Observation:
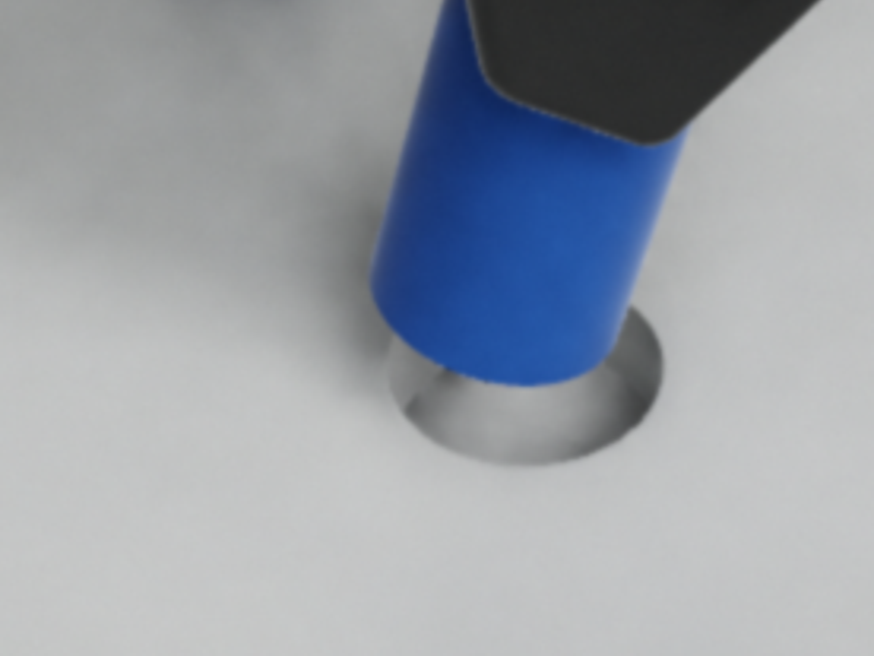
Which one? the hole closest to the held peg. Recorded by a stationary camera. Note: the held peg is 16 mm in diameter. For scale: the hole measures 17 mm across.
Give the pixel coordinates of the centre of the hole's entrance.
(524, 363)
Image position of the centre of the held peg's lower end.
(492, 300)
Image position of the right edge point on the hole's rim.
(662, 359)
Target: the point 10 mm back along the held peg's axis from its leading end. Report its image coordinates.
(529, 182)
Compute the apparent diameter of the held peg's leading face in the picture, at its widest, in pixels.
257 px
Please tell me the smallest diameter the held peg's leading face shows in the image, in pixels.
165 px
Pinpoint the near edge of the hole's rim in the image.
(529, 463)
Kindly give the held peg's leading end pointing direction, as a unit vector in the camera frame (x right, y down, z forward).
[-0.13, 0.77, 0.62]
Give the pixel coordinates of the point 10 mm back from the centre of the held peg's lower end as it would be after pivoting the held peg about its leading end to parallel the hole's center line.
(486, 183)
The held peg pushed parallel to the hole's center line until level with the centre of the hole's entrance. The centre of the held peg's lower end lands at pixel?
(495, 361)
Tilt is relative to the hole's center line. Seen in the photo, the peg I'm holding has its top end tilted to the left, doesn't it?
No
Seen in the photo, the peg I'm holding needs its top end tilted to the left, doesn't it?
Yes
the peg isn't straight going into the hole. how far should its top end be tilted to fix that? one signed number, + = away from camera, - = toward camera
-2°
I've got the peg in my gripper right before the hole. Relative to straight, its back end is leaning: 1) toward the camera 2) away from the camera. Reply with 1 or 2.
2
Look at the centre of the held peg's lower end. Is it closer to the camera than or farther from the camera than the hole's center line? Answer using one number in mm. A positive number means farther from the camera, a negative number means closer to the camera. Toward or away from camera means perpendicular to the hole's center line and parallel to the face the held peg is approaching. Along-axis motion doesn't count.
0
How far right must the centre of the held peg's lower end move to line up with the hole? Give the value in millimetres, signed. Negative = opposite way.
2
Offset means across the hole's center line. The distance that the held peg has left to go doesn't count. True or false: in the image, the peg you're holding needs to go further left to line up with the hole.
False
